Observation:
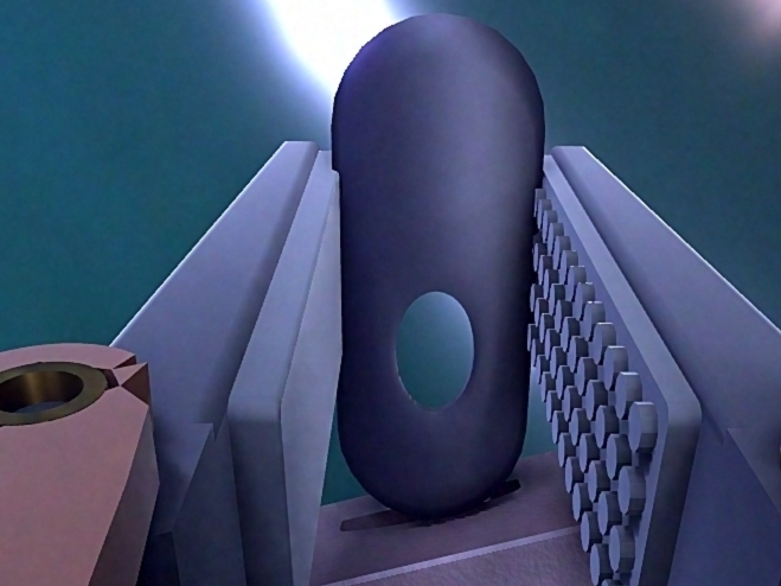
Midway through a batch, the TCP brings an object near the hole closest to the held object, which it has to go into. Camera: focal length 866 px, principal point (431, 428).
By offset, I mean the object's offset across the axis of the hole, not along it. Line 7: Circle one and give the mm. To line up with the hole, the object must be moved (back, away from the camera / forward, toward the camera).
Back, away from the camera, 5.3 mm
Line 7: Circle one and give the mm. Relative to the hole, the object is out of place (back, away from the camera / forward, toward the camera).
Forward, toward the camera, 5.3 mm
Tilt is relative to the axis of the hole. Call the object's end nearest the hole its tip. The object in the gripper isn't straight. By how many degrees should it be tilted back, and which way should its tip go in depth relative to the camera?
8.9°, tip toward the camera
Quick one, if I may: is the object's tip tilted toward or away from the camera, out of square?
Away
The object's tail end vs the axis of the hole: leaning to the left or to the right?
Right
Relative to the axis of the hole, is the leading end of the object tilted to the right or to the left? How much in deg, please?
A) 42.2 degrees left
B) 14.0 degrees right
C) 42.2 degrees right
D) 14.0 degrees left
D
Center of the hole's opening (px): (429, 508)
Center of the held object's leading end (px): (430, 511)
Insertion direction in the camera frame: [0.24, 0.95, 0.19]
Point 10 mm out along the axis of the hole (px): (411, 436)
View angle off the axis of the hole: 74.0 degrees
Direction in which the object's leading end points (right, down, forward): [-0.02, 0.95, 0.32]
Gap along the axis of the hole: 1.1 mm
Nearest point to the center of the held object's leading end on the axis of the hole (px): (427, 500)
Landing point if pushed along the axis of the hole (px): (432, 519)
